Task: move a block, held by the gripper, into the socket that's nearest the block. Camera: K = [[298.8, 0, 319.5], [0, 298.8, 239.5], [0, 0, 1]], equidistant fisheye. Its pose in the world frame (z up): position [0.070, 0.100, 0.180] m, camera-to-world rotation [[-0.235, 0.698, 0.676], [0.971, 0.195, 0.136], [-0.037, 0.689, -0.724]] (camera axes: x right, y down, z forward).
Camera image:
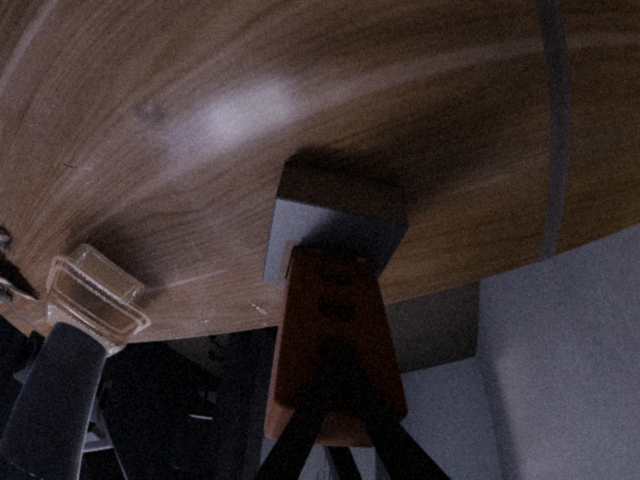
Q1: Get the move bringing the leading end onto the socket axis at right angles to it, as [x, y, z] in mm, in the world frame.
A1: [1.8, 0.0, 0.0]
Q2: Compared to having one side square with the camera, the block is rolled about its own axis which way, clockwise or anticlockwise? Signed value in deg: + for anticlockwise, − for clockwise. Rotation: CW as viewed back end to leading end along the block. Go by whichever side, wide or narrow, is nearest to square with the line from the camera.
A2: -17
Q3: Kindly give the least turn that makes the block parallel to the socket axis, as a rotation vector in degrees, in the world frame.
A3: [-1, 14, 0]
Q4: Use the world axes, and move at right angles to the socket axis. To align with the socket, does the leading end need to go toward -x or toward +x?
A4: +x
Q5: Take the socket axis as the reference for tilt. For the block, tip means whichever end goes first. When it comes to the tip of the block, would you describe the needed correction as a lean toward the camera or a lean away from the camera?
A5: Toward
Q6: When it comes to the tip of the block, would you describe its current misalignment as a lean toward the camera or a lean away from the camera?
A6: Away
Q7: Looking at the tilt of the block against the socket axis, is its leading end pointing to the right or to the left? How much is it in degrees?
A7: 2 degrees left
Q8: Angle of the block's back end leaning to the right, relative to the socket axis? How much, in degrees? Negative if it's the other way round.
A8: +2
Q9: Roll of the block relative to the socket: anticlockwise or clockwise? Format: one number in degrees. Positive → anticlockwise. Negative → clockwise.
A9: -1
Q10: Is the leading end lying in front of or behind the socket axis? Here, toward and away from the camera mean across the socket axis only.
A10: In front
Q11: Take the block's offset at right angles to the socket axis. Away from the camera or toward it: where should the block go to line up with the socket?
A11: Away from it
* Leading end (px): (328, 277)
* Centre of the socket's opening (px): (327, 270)
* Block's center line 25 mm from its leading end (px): (329, 301)
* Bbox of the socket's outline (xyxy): [284, 244, 374, 292]
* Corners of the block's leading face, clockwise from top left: (296, 246), (373, 263), (356, 303), (285, 289)
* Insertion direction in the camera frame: [0.04, -0.69, 0.72]
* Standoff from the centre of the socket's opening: 7 mm
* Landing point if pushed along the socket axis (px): (328, 269)
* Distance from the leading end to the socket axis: 2 mm
